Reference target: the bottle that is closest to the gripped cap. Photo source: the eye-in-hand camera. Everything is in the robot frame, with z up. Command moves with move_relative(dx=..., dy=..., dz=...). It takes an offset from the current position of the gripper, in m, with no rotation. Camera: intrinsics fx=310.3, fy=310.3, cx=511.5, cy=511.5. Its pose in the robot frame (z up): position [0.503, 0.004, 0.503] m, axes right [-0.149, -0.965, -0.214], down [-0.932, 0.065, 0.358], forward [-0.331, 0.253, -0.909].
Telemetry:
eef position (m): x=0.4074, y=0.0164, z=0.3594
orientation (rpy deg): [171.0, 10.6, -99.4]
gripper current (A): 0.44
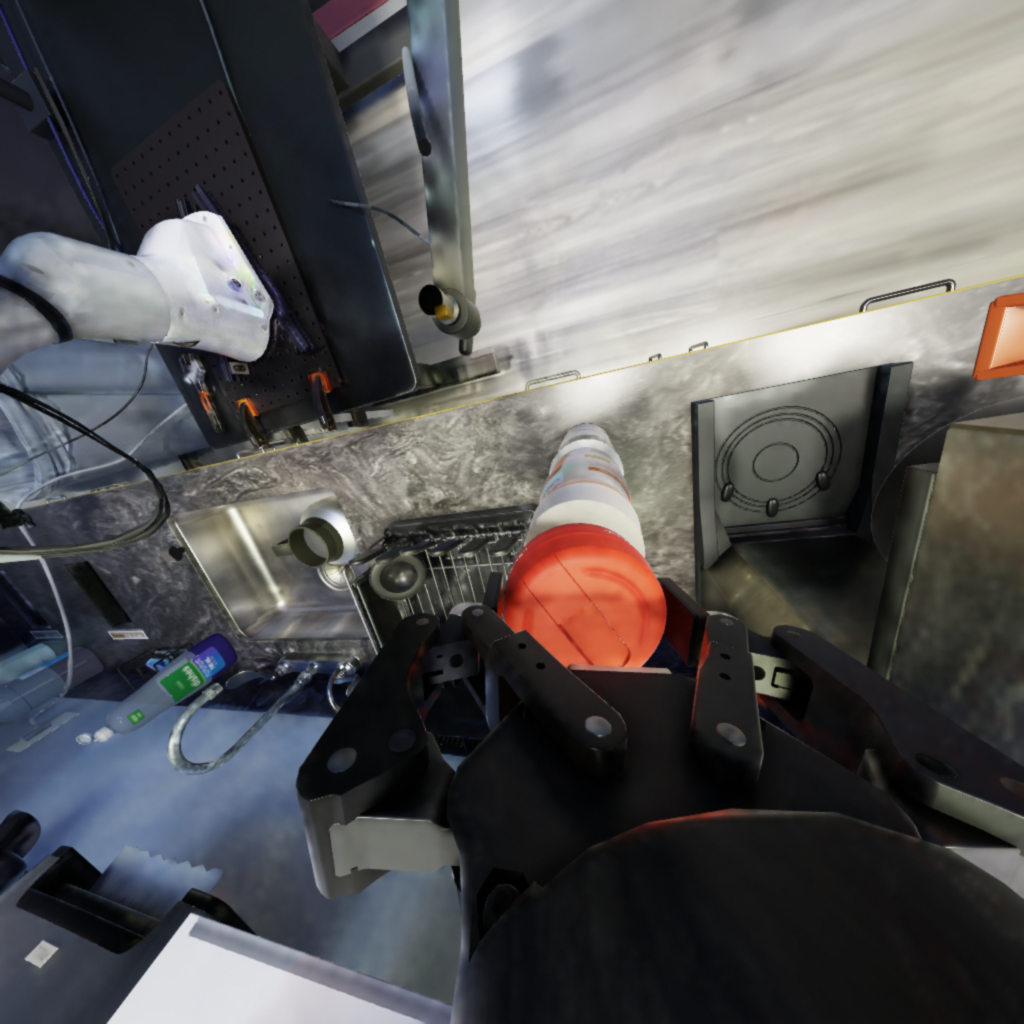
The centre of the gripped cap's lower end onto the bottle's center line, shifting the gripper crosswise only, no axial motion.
move_relative(dx=0.0124, dy=-0.0041, dz=0.0000)
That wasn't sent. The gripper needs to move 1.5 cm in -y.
move_relative(dx=0.0000, dy=-0.0150, dz=0.0000)
